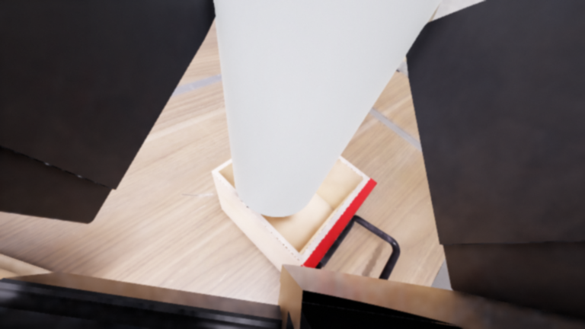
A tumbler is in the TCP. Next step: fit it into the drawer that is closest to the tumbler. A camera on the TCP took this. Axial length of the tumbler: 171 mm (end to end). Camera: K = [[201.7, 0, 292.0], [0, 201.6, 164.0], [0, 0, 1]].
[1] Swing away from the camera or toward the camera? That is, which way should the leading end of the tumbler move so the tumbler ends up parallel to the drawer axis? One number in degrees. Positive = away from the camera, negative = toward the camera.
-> 5.8
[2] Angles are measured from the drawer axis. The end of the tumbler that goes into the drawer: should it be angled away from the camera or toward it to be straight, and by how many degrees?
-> Away from the camera, 5.8°
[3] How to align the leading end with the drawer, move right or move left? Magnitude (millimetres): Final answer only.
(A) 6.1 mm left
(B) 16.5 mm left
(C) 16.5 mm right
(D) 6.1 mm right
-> C
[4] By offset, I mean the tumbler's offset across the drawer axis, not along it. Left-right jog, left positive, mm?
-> -16.5 mm
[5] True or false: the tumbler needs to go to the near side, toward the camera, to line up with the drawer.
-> False
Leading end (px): (275, 181)
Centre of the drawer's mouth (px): (295, 175)
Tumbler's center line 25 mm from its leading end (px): (279, 163)
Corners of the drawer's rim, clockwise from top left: (217, 171), (291, 122), (364, 178), (301, 255)
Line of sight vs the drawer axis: 33.3°
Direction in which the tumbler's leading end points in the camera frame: [-0.20, 0.63, 0.75]
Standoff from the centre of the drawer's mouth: 5.3 mm
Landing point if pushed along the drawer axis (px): (274, 183)
